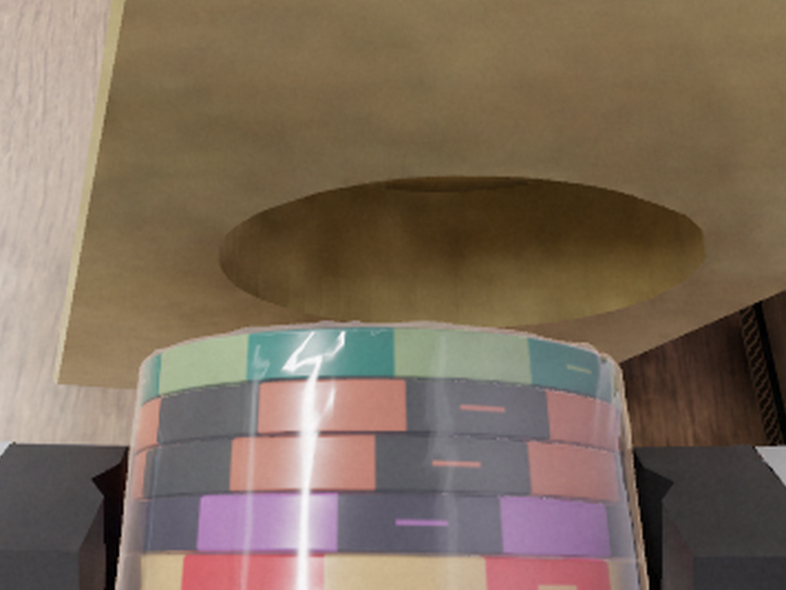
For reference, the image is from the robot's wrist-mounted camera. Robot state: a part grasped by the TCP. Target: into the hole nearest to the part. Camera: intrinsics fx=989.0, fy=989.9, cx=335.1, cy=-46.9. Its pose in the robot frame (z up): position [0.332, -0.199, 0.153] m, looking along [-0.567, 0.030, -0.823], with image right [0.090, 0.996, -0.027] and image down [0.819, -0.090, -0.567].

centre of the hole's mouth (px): (457, 267)
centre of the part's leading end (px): (378, 366)
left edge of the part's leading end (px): (145, 366)
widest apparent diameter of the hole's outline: 488 px
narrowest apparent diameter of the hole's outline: 153 px
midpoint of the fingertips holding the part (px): (378, 520)
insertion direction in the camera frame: [0.02, -0.82, 0.57]
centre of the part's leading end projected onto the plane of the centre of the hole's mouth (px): (377, 278)

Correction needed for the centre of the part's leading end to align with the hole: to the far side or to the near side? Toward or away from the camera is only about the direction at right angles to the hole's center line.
near side

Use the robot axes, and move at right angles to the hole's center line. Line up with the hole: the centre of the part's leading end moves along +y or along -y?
+y

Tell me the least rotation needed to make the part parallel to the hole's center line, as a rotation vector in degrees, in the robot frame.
[0, -2, 0]

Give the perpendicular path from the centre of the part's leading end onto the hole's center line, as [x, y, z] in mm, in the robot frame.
[0.7, 7.0, 3.4]

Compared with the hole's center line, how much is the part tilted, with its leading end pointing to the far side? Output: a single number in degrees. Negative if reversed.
-2
